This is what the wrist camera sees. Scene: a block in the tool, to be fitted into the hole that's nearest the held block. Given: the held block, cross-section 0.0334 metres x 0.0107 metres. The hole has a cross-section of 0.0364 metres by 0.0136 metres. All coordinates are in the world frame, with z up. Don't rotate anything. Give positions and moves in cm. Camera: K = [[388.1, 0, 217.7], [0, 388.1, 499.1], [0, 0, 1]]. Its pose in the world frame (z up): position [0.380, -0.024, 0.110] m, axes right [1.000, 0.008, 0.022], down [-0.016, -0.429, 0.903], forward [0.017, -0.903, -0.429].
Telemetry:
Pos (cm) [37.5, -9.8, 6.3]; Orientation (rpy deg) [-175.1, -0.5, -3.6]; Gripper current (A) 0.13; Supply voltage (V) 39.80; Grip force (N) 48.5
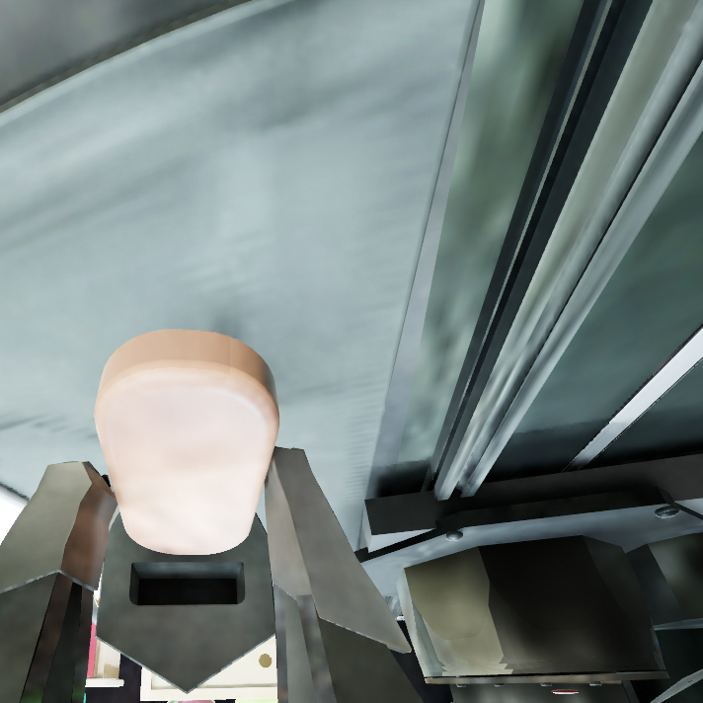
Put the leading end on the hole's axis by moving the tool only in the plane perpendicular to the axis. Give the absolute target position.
[37.5, -9.8, 7.3]
